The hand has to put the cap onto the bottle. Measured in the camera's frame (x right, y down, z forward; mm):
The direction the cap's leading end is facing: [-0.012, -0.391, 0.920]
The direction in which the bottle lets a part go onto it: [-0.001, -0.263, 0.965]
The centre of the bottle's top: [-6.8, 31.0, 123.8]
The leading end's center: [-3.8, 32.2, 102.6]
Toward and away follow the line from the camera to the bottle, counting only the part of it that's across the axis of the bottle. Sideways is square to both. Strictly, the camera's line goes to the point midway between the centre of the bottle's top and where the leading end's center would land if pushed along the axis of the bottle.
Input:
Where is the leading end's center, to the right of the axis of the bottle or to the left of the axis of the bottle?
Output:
right
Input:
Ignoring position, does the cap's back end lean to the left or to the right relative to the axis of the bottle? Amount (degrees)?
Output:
1° right
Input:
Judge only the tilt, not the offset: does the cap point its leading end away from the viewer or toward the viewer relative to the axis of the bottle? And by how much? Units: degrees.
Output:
8° toward
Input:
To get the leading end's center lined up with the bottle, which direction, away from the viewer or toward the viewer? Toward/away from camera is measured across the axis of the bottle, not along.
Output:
away
